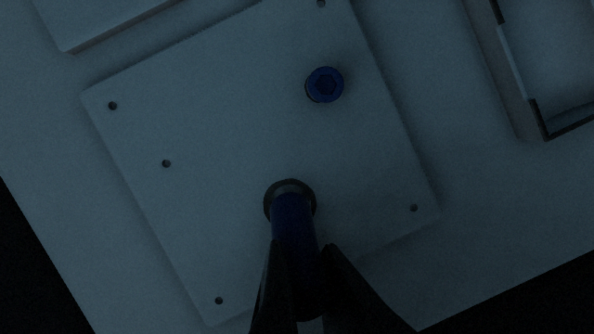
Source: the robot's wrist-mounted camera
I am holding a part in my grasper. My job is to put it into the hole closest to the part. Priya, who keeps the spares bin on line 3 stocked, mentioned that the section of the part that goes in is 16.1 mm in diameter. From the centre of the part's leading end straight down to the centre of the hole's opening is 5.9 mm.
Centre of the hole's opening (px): (290, 205)
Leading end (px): (289, 208)
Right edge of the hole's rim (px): (311, 204)
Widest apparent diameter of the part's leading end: 41 px
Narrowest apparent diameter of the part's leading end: 33 px
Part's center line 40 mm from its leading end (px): (300, 280)
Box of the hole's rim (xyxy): [269, 184, 310, 225]
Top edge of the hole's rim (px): (290, 184)
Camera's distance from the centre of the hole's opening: 17.3 cm
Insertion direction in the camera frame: [-0.04, -0.14, 0.99]
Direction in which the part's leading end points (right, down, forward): [-0.10, -0.48, 0.87]
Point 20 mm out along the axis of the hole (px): (291, 217)
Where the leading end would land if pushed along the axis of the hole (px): (289, 205)

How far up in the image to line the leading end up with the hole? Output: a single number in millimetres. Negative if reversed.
0.1

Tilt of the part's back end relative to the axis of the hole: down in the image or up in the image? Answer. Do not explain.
Down

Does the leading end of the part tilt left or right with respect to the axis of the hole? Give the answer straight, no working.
Left

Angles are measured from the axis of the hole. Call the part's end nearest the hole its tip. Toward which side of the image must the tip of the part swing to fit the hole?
Right
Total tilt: 21 degrees
